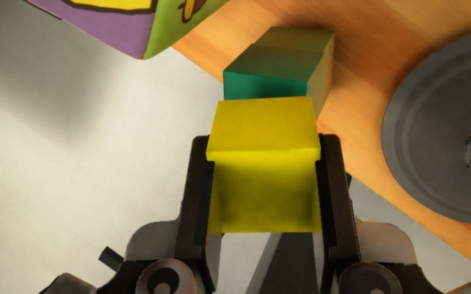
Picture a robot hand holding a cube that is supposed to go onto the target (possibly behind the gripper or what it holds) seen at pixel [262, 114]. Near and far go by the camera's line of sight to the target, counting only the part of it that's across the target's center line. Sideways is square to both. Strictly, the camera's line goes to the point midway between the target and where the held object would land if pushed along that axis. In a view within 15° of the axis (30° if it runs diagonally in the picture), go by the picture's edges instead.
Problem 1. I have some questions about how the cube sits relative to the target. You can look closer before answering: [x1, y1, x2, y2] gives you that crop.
[170, 10, 410, 250]
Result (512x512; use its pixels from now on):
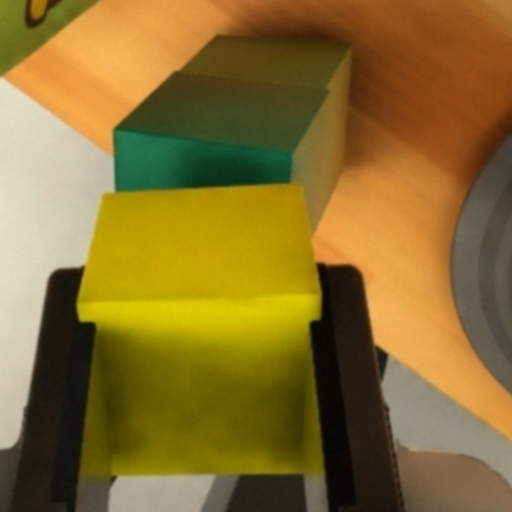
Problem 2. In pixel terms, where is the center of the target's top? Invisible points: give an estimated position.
[196, 223]
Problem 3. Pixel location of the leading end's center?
[205, 272]
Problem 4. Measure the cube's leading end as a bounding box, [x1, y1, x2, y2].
[101, 182, 301, 350]
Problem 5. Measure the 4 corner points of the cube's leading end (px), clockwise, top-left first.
[101, 191], [301, 182], [298, 346], [122, 350]
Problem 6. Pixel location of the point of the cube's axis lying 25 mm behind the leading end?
[203, 376]
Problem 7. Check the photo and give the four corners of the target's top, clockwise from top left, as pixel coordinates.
[110, 128], [293, 154], [278, 314], [116, 280]
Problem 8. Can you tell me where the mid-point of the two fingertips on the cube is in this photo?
[203, 317]
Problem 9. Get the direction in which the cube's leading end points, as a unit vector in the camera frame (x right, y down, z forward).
[0.07, -0.56, 0.83]
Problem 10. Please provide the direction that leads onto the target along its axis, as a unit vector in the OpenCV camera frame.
[0.37, -0.52, 0.77]
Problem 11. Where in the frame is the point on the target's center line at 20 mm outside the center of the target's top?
[152, 286]
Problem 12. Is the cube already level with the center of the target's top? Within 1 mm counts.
No
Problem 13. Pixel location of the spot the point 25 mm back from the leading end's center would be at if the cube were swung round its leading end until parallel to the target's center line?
[145, 368]
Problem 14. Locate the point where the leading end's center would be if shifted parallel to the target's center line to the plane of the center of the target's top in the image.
[225, 240]
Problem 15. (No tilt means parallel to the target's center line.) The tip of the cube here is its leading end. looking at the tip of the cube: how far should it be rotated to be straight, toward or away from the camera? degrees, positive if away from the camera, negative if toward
-8°
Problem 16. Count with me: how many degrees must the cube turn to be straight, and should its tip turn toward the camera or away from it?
8 degrees, toward the camera.
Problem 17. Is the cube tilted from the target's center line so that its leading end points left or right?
Left
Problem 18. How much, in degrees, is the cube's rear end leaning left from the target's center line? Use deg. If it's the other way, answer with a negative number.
-16
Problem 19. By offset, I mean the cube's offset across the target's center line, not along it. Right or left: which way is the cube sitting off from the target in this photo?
right
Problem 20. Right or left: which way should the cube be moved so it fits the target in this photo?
left
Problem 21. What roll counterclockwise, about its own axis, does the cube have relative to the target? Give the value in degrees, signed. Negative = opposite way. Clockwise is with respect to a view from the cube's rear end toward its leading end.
4
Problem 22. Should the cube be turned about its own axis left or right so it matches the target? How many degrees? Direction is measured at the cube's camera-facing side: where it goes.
Right, 4°
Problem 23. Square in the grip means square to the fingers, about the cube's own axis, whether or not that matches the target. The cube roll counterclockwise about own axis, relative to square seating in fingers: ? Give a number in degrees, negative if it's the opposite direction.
1
